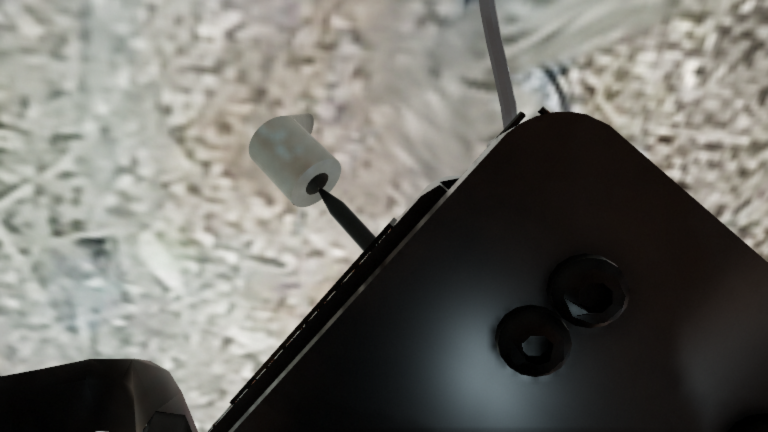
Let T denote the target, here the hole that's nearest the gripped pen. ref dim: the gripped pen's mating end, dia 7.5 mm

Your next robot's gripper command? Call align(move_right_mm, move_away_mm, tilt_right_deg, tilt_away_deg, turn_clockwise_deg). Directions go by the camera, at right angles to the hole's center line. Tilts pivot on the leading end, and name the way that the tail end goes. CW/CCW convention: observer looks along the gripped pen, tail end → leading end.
align(0.9, 1.3, 2, 3, 0)
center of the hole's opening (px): (317, 183)
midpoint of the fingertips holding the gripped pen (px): (435, 310)
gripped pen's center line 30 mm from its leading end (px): (360, 234)
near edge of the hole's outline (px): (312, 178)
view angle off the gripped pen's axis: 57 degrees
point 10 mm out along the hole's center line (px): (331, 198)
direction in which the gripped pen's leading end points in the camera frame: [-0.64, -0.66, 0.39]
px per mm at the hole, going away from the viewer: 1.2
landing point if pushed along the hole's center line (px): (314, 184)
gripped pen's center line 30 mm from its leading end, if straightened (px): (363, 233)
